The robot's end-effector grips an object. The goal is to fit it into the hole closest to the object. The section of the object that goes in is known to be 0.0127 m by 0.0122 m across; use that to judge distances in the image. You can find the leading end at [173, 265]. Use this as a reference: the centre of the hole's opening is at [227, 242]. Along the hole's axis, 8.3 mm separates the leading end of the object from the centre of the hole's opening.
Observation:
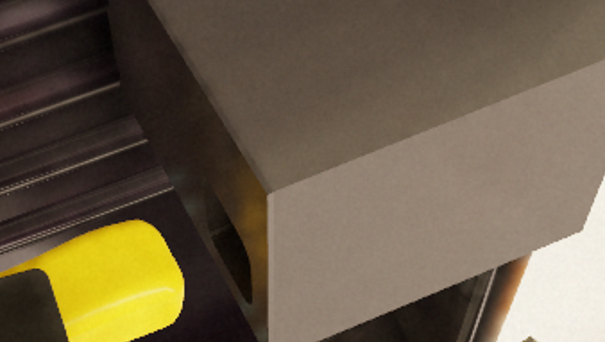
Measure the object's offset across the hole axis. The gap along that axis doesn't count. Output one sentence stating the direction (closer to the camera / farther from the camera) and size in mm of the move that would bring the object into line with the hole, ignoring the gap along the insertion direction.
Move it 2.8 mm farther from the camera.
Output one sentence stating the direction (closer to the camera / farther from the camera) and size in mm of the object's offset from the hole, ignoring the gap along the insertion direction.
The object is 2.8 mm closer to the camera.
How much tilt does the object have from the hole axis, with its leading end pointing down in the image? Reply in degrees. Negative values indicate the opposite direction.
+1
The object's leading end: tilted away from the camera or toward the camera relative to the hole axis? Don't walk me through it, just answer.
Away
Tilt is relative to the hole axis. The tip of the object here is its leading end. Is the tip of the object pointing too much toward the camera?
No
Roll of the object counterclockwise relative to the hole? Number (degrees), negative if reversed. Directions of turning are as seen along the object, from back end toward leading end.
-6
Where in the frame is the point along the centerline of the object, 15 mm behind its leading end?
[64, 306]
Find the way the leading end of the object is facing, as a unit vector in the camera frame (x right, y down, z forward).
[0.93, -0.33, 0.16]
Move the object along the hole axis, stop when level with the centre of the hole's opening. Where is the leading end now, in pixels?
[231, 241]
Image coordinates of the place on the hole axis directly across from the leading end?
[169, 265]
